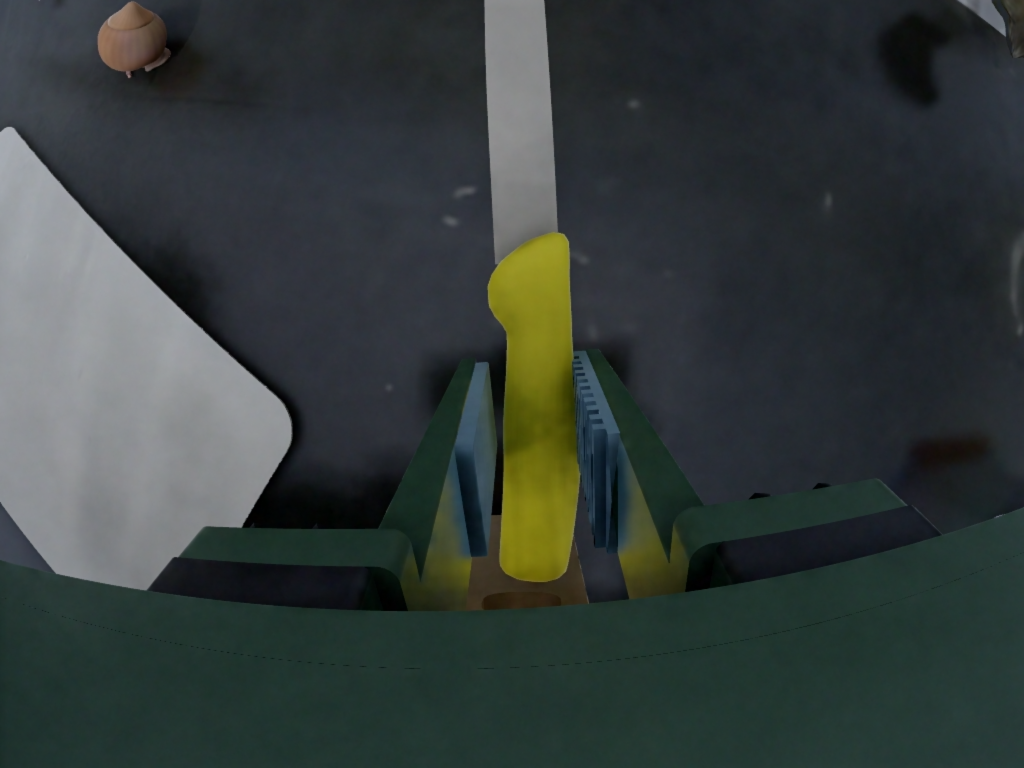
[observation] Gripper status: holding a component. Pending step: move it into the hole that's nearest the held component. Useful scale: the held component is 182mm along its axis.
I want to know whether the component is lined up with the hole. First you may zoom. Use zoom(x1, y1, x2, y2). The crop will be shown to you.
zoom(370, 360, 710, 700)
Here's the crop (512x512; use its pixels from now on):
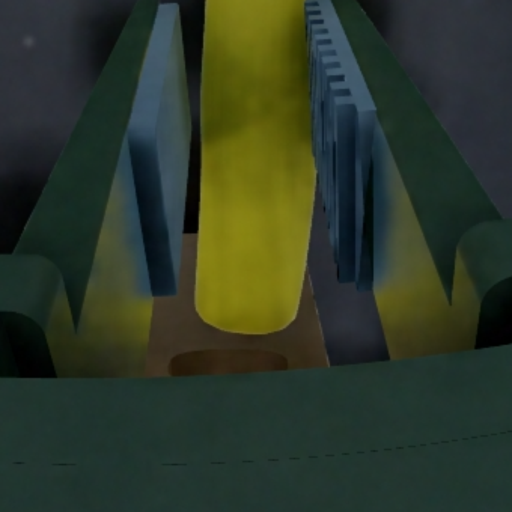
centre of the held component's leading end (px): [250, 327]
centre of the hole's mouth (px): [228, 366]
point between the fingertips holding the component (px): [246, 62]
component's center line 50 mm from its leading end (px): [252, 89]
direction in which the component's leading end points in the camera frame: [0.01, 0.94, 0.34]
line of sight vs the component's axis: 48.7°
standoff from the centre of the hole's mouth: 9 mm
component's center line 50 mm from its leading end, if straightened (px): [246, 69]
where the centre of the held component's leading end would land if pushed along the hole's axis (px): [250, 365]
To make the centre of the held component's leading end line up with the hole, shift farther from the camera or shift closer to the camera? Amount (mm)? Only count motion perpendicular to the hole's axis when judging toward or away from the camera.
0 mm
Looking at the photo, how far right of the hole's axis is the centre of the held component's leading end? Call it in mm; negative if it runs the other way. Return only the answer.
4
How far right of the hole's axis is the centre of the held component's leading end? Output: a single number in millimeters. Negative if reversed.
4
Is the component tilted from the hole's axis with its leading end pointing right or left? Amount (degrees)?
left, 0.8°
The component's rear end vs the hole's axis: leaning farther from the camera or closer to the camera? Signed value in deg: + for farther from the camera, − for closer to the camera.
-13.6
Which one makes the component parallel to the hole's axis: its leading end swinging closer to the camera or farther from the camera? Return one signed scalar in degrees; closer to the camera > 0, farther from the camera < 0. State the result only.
13.6
